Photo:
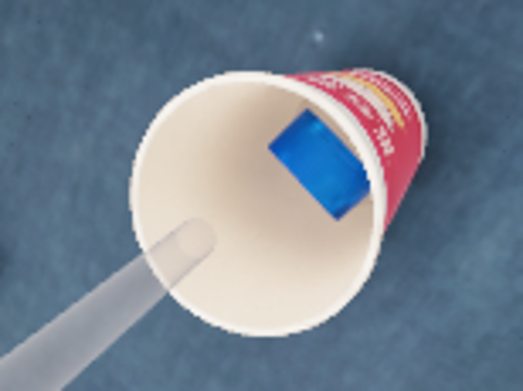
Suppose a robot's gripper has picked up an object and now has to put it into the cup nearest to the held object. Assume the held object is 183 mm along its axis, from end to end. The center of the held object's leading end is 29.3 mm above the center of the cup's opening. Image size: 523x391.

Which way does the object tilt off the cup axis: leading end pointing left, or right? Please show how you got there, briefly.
Leading end at [196, 238]
50 mm back along its center line: [116, 304]
If it were straight, that would be at [96, 303]
The difference has a component of 20.1 px right
At about 4.02 px/mm, that's 20.1 / 4.02 = 5.0 mm
Its rear end leans asin(5.0 / 50) = 6° that way, so its leading end points left
Answer: Left

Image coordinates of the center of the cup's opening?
[244, 213]

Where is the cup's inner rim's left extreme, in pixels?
[135, 193]

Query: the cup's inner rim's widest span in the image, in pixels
254 px

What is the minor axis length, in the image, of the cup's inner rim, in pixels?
230 px

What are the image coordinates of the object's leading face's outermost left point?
[177, 235]

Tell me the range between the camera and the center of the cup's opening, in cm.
23.7 cm

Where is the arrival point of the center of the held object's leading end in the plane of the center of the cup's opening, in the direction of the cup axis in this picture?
[240, 209]
